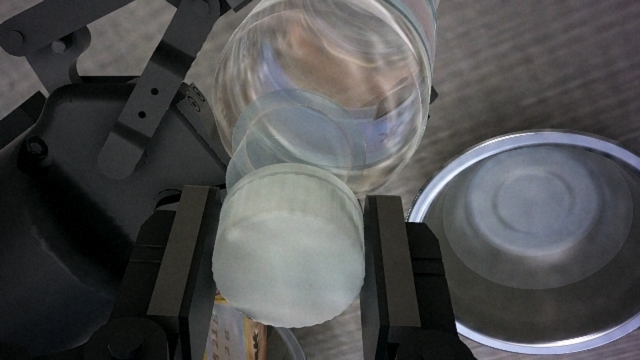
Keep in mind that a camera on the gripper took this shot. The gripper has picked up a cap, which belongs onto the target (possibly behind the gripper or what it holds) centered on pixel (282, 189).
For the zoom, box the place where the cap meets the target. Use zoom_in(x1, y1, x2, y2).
zoom_in(170, 20, 460, 310)
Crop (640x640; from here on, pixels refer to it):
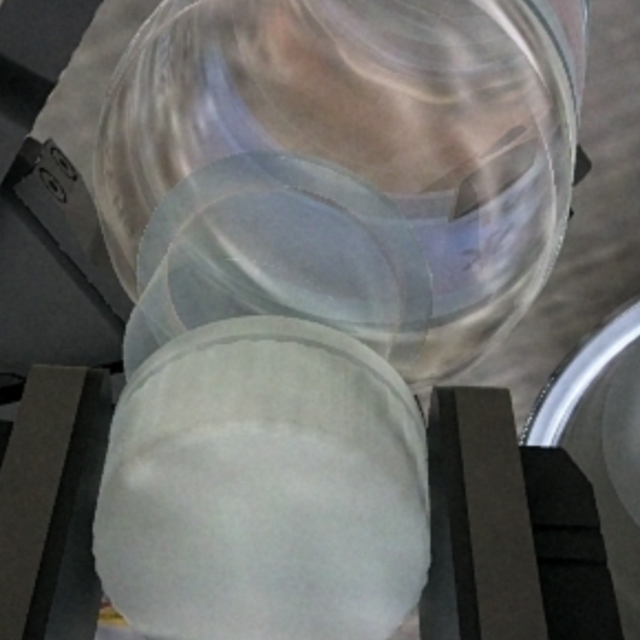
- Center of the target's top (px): [247, 374]
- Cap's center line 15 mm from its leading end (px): [259, 553]
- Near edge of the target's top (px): [288, 267]
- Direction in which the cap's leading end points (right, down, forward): [0.02, -0.54, 0.84]
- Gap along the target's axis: 3.5 mm
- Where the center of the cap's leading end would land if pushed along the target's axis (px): [275, 431]
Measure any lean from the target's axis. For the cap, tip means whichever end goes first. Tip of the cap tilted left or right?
Left
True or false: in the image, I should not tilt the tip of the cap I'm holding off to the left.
True
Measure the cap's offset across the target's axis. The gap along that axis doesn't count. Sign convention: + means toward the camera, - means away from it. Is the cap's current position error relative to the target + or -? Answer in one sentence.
The error is -.
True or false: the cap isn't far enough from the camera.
False
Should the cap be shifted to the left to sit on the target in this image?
Yes
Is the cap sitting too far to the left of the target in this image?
No
